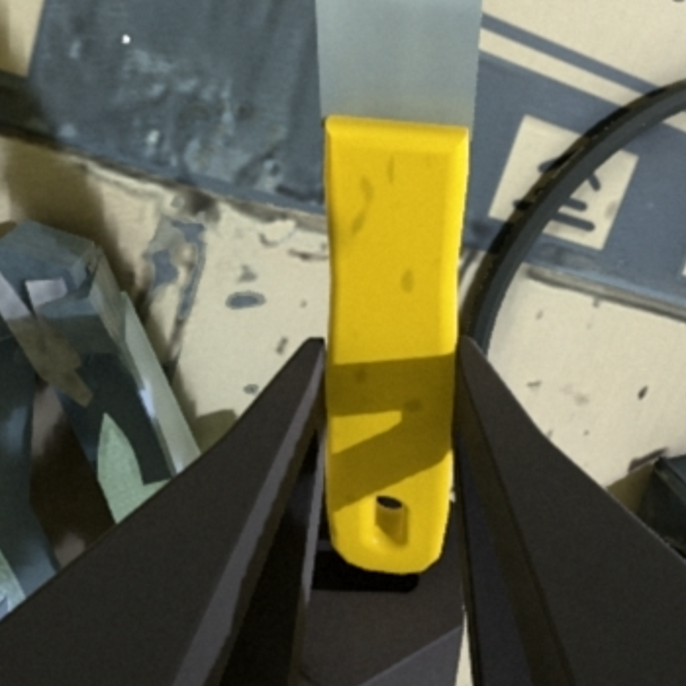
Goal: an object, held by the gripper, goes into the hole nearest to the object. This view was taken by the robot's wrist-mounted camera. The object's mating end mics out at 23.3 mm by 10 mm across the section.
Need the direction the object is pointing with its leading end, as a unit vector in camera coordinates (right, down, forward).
[-0.06, 0.85, 0.52]
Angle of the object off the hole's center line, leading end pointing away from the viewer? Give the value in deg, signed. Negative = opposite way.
0
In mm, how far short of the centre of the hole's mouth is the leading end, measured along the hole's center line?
0.4 mm
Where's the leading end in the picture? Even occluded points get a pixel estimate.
(387, 553)
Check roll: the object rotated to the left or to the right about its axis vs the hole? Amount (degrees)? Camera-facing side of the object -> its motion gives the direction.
5° left
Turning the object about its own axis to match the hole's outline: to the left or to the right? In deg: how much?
5° right
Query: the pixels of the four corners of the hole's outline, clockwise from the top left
(295, 521), (421, 525), (419, 593), (281, 589)
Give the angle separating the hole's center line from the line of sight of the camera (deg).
31
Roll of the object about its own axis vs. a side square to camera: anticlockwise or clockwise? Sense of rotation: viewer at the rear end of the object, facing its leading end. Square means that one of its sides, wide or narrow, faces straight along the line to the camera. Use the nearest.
Clockwise
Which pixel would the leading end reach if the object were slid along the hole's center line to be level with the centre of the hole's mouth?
(387, 554)
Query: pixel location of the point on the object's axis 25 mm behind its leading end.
(389, 479)
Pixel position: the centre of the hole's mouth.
(354, 555)
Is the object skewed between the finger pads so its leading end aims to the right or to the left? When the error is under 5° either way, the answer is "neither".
neither
